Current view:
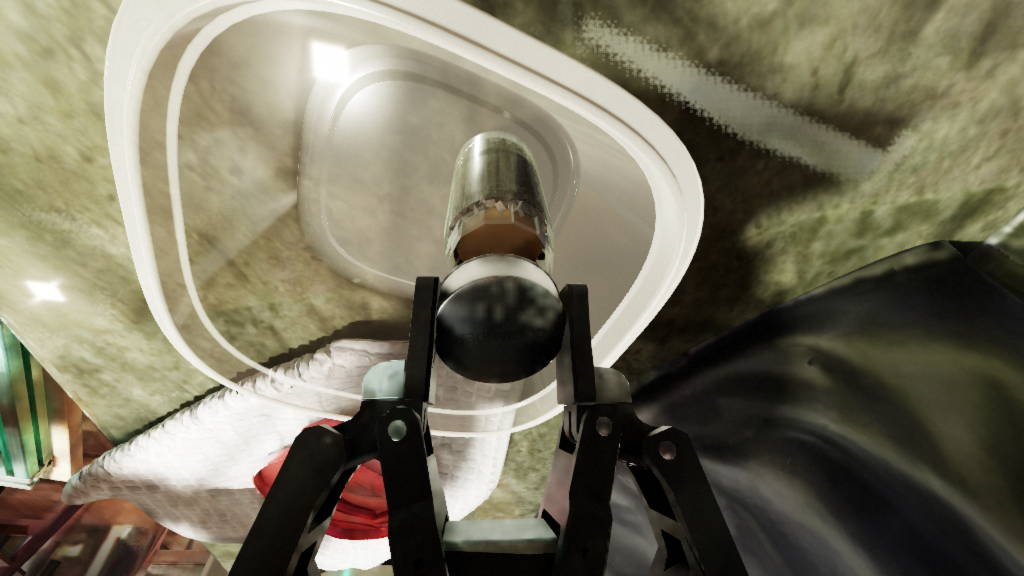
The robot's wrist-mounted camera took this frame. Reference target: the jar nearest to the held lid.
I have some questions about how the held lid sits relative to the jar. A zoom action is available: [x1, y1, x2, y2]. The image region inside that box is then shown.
[390, 110, 620, 340]
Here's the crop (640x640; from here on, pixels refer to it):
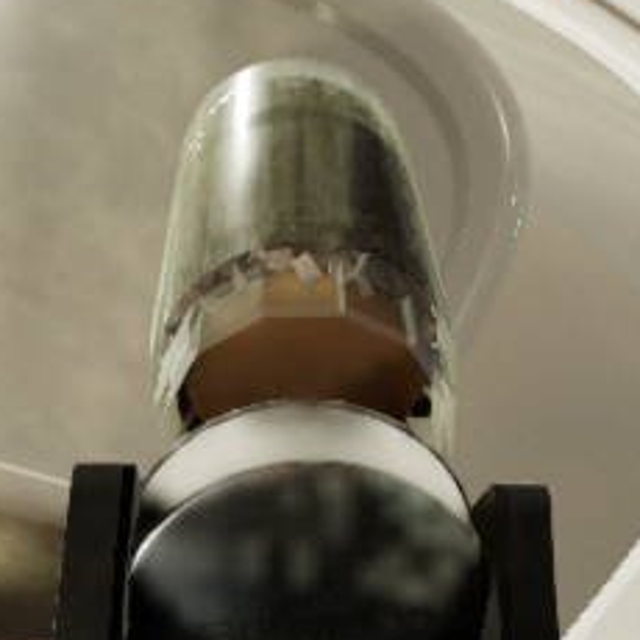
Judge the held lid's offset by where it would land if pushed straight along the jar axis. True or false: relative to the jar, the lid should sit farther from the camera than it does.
False
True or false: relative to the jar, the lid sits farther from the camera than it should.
True
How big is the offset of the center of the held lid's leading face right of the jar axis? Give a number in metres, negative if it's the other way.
-0.001
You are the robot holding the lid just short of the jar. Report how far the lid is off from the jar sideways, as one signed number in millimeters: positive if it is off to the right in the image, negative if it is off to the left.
-1 mm
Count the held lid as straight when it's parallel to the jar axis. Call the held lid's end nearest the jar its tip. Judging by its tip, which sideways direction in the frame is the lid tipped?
Left
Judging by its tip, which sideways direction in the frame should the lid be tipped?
Right
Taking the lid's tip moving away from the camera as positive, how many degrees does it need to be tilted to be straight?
-9°
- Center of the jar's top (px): (306, 436)
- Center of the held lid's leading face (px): (299, 556)
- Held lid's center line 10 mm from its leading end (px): (303, 603)
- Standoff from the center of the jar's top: 0.008 m
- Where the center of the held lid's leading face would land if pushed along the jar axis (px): (298, 515)
